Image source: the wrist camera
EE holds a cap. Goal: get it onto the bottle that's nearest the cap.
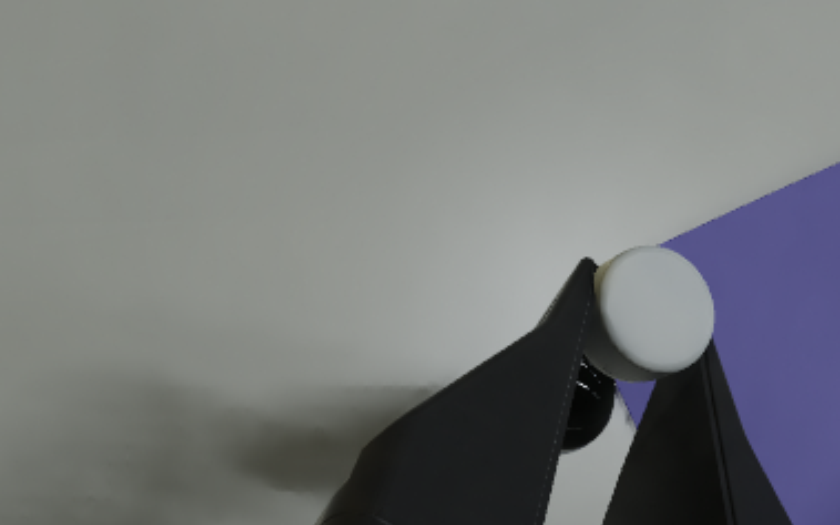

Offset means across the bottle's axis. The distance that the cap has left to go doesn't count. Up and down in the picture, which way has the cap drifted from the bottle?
Up

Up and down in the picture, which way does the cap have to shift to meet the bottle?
Down

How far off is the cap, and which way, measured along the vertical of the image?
6.7 mm toward the top

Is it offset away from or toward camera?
Away

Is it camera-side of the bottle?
No.
